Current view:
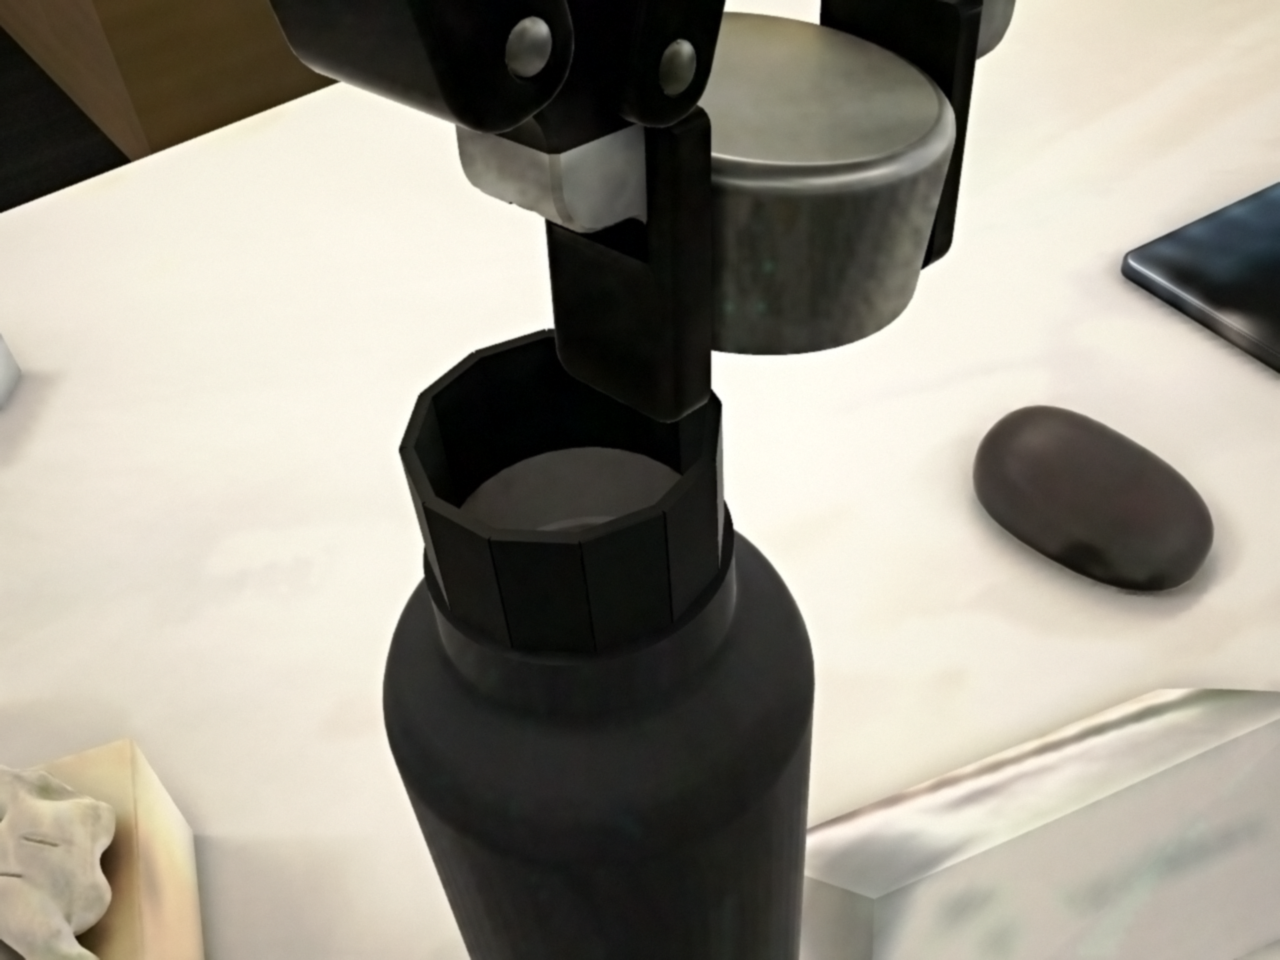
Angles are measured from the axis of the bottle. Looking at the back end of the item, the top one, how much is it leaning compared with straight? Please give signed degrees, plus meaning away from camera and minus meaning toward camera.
+4°

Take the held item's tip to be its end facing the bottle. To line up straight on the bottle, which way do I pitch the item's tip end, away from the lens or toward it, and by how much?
Away from the lens, 4°

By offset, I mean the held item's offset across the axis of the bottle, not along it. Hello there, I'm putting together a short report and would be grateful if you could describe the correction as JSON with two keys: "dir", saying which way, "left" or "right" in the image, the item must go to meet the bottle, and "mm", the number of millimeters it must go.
{"dir": "left", "mm": 25.3}

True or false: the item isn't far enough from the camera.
False

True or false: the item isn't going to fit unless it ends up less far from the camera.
True

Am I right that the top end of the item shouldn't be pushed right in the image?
Yes

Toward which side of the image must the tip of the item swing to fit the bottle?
Right

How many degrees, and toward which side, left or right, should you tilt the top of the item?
9 degrees, left
